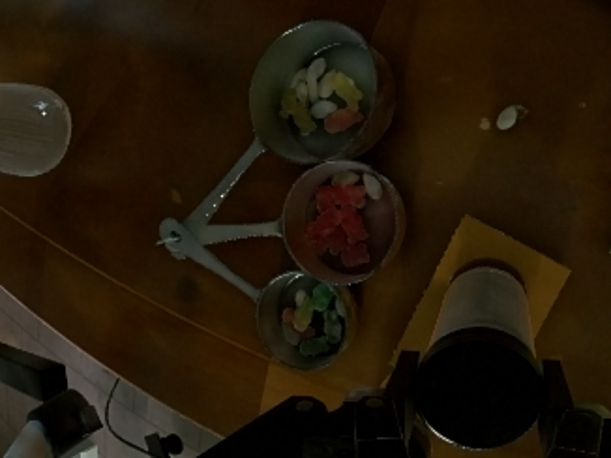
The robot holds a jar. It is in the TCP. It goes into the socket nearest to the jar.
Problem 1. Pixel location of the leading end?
(485, 306)

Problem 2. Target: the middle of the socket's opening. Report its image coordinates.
(486, 299)

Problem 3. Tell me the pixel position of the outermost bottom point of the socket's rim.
(486, 340)

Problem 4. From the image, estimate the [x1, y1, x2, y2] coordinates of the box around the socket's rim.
[445, 257, 528, 340]

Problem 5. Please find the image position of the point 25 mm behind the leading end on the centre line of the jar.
(484, 325)

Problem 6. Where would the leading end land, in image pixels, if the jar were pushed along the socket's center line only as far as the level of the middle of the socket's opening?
(485, 303)

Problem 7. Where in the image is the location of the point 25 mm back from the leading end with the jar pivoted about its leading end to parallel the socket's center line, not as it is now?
(484, 315)

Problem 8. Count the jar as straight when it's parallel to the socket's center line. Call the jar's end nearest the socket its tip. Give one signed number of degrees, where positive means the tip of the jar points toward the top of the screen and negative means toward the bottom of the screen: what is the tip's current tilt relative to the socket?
11

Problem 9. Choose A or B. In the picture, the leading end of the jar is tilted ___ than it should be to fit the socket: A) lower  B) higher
B

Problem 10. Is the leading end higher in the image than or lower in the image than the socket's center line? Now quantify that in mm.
2 mm lower

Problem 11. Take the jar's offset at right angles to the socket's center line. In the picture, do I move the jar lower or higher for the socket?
Move it higher in the picture.
